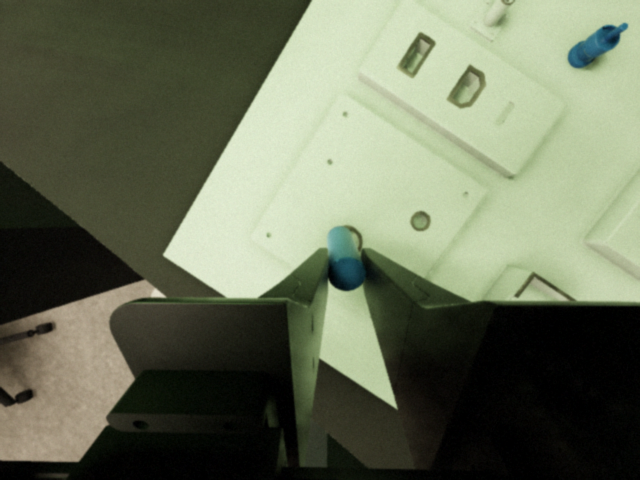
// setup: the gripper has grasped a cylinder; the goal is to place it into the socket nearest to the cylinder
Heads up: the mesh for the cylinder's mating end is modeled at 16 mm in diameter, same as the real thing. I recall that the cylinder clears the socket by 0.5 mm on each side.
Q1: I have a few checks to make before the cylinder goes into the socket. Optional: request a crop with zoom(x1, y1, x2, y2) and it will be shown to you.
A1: zoom(280, 210, 380, 310)
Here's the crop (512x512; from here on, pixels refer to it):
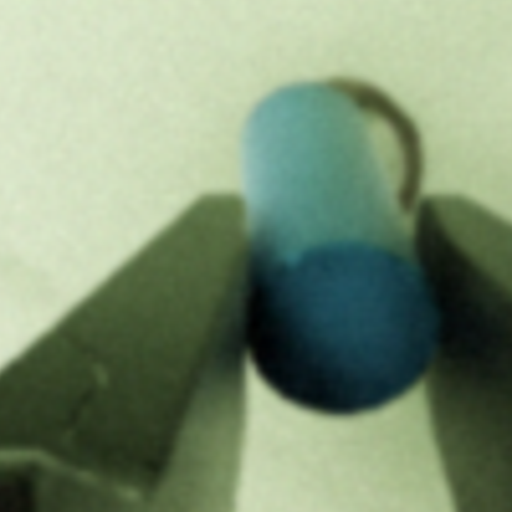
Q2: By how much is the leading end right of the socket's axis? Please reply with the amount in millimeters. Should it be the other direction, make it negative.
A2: -4.3
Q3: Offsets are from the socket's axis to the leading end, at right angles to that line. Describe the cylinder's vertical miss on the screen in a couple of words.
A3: Too far up
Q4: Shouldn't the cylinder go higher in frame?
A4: No
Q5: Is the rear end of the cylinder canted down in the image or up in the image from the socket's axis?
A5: down
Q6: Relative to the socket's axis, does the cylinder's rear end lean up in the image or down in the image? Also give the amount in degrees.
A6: 14 degrees down
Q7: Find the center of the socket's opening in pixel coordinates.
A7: (337, 167)
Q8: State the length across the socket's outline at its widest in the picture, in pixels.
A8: 136
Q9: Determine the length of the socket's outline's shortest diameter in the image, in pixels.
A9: 133
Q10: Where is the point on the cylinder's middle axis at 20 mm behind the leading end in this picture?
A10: (317, 202)
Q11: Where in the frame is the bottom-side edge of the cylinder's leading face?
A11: (303, 205)
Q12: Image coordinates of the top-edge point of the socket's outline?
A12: (337, 99)
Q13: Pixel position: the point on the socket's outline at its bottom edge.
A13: (336, 234)
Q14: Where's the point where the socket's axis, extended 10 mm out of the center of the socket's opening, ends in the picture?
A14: (342, 175)
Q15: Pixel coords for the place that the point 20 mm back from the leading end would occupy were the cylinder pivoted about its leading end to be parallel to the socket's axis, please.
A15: (312, 158)
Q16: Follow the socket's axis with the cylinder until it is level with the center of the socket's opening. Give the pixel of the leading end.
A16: (303, 140)
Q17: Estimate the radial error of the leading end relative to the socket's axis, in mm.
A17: 5.5
